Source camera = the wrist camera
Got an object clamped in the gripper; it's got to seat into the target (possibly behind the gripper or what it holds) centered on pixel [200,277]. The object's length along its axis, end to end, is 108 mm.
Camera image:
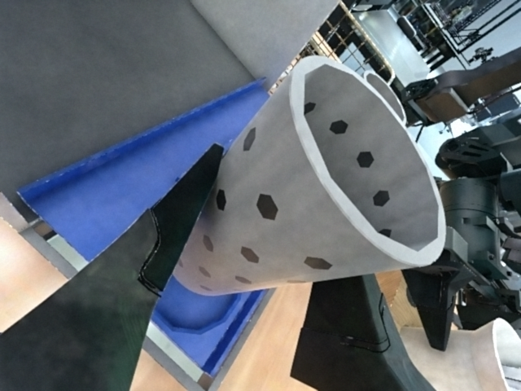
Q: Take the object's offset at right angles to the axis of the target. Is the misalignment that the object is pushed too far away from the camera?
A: Yes

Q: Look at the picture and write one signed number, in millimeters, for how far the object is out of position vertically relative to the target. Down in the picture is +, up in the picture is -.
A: -16 mm

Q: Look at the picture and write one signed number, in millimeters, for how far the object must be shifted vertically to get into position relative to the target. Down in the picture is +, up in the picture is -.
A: +16 mm
